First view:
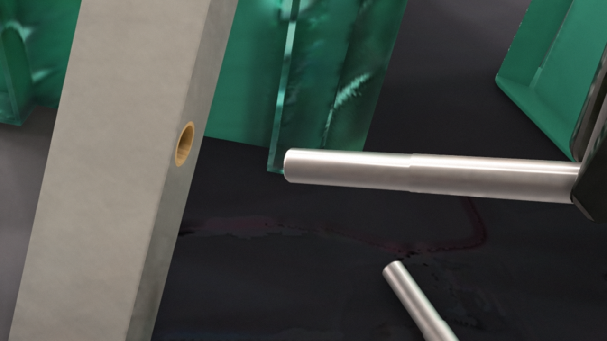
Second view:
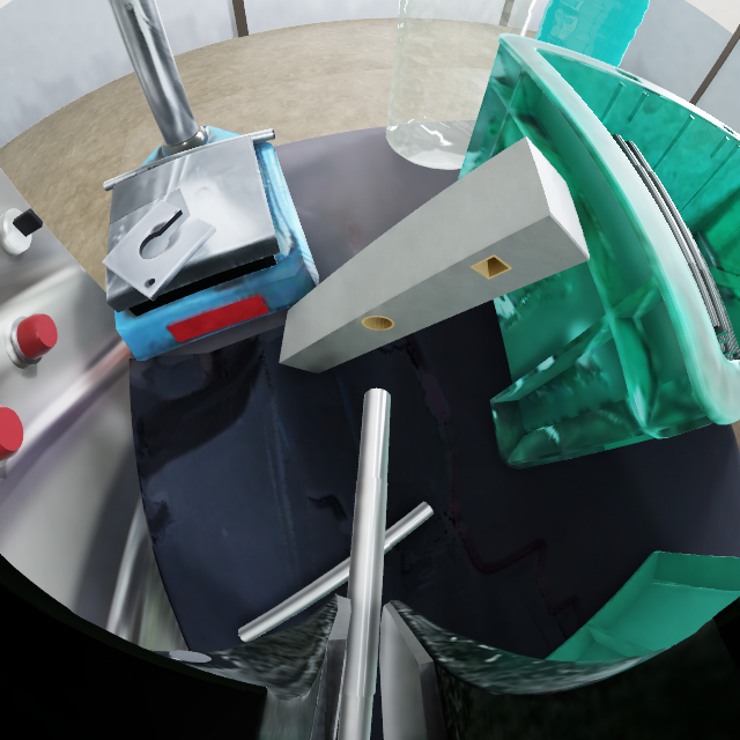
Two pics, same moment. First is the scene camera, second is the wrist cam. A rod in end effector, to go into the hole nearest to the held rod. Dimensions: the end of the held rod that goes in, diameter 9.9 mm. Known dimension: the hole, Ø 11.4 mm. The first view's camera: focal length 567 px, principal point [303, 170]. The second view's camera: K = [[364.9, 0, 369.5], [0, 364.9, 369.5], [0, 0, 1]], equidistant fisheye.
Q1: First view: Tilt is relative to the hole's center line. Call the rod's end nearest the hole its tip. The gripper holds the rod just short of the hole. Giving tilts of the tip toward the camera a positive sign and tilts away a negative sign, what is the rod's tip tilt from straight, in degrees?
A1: -13°
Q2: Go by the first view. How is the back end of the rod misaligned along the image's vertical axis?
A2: Tilted up
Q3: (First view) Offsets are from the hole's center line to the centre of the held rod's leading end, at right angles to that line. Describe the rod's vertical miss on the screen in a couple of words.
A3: Too far up
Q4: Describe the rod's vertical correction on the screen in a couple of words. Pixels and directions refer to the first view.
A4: Move it down
